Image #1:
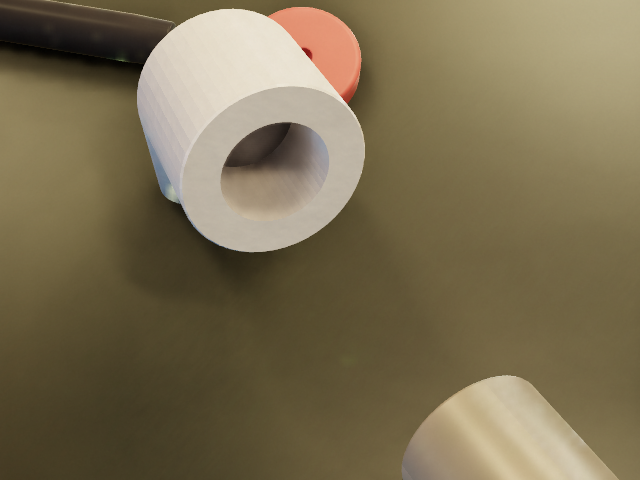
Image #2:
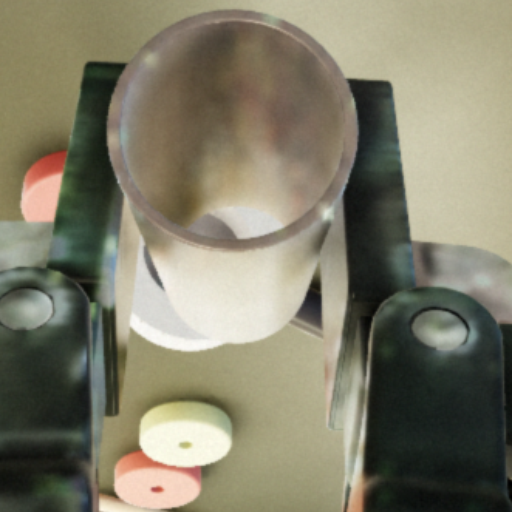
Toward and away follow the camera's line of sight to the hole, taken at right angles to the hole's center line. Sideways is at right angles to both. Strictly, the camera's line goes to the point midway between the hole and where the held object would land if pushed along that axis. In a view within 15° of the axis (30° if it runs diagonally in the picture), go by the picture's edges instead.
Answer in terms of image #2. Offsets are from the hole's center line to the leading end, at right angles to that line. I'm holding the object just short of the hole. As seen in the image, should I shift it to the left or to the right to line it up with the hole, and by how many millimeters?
To the left, 0.6 mm

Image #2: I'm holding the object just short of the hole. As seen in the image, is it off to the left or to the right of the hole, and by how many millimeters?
To the right, 0.6 mm

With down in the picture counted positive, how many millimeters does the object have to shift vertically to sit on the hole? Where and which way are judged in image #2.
-17.9 mm

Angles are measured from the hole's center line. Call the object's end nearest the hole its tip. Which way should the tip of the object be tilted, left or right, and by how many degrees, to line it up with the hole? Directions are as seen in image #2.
Left, 5 degrees

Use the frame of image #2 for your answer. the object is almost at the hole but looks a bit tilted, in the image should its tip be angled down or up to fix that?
its tip should be angled up.
